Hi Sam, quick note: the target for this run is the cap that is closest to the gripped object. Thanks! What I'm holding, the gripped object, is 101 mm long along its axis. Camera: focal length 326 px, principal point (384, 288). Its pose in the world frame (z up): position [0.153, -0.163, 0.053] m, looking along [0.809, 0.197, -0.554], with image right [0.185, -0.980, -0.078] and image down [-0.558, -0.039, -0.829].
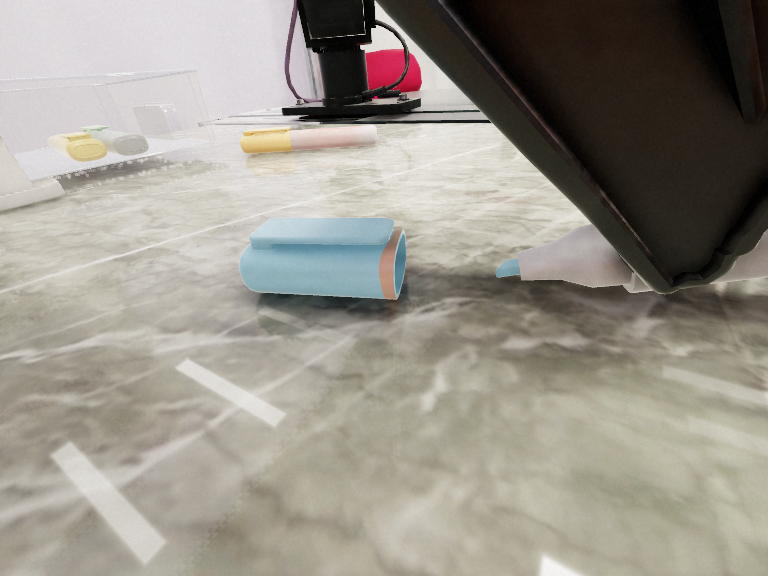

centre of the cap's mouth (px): (400, 262)
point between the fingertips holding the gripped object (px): (731, 218)
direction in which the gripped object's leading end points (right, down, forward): [-0.91, 0.14, 0.39]
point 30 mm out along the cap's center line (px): (513, 266)
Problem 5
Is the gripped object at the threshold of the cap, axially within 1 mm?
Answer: no
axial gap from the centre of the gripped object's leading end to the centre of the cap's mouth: 25.7 mm
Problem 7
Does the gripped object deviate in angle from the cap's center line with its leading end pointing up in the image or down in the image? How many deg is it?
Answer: 11 degrees down
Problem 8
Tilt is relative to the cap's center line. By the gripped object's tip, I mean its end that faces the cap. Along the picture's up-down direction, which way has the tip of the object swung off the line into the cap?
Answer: Downward
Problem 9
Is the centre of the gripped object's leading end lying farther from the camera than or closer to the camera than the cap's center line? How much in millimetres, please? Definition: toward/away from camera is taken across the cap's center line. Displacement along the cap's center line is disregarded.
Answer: 1.6 mm farther
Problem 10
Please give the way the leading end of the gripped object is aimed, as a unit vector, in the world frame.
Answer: [0.07, 0.96, -0.26]
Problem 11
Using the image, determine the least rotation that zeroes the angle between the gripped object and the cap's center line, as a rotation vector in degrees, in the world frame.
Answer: [15, 0, 4]
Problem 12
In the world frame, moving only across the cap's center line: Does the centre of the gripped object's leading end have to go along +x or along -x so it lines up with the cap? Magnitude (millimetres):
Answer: 0.6 mm -x
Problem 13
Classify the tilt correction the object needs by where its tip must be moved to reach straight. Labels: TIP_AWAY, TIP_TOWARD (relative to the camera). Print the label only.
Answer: TIP_TOWARD
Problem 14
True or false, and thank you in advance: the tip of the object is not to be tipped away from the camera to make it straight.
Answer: True
